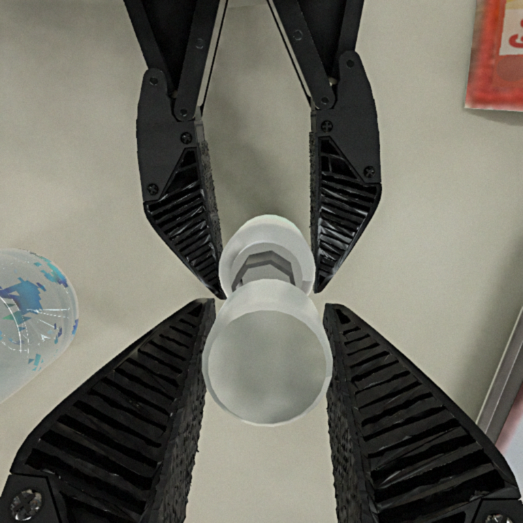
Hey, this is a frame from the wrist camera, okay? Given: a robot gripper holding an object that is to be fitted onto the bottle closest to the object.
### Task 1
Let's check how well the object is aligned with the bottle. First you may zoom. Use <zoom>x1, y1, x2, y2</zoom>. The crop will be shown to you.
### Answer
<zoom>170, 200, 360, 390</zoom>
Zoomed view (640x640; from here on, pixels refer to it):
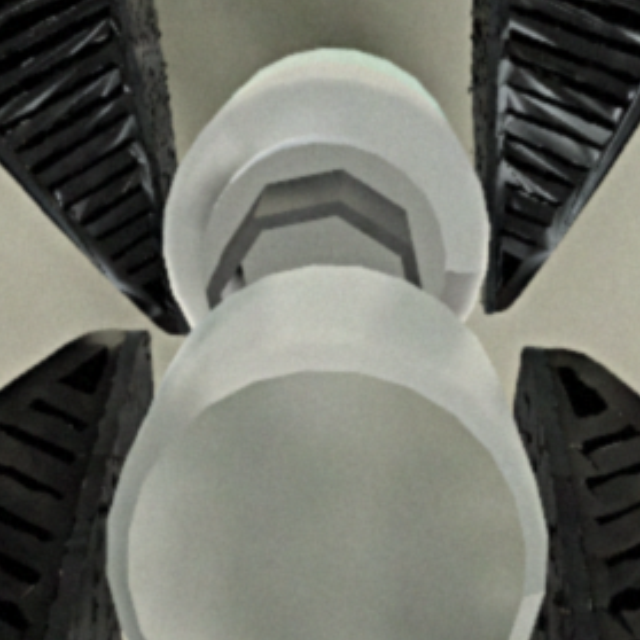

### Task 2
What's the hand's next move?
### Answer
Shift the object 2 mm left and 3 mm toward the top of the picture. Then slide it straight on.
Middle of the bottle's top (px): [317, 311]
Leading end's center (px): [331, 439]
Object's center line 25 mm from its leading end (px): [326, 556]
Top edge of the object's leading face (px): [331, 264]
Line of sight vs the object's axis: 16°
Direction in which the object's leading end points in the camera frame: [0.03, -0.14, 0.99]
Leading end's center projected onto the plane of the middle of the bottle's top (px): [335, 341]
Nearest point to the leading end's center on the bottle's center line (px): [308, 401]
